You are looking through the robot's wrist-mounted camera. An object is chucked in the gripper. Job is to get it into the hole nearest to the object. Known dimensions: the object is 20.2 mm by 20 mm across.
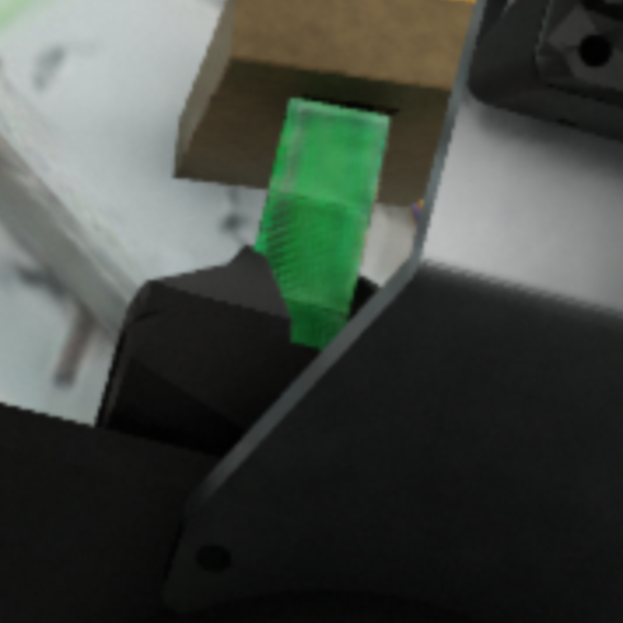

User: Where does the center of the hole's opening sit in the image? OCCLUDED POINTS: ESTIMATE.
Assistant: (338, 115)
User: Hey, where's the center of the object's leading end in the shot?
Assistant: (340, 120)
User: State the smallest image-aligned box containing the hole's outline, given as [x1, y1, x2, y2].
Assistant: [281, 95, 400, 132]
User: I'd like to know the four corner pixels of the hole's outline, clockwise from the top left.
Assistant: (301, 95), (400, 108), (371, 132), (281, 120)
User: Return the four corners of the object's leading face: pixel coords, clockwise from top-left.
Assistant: (290, 96), (390, 115), (387, 143), (296, 125)
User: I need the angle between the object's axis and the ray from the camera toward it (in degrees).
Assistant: 73
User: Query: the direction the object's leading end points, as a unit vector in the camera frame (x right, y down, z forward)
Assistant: [0.24, -0.94, 0.23]
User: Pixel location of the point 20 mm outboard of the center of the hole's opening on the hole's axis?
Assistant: (332, 204)
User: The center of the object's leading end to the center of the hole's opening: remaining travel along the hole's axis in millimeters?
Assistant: 3.8 mm
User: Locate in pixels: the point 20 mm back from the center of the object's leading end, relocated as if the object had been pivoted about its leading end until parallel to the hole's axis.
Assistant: (333, 215)
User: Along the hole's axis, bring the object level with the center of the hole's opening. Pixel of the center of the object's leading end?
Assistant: (342, 103)
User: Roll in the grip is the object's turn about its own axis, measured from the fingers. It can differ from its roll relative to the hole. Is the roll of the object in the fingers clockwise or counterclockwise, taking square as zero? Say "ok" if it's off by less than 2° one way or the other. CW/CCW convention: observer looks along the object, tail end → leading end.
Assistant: Counterclockwise
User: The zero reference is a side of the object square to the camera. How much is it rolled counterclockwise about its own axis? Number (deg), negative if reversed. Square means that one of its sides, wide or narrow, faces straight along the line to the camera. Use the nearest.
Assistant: 5
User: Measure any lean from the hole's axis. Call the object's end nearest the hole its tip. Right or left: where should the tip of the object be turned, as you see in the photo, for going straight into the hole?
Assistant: left
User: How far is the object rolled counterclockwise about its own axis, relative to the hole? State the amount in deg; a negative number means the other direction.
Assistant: 16
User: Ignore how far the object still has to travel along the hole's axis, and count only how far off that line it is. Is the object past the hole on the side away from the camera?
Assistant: No
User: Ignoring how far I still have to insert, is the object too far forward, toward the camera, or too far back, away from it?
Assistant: It's too far forward.
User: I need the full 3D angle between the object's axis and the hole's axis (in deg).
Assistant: 8
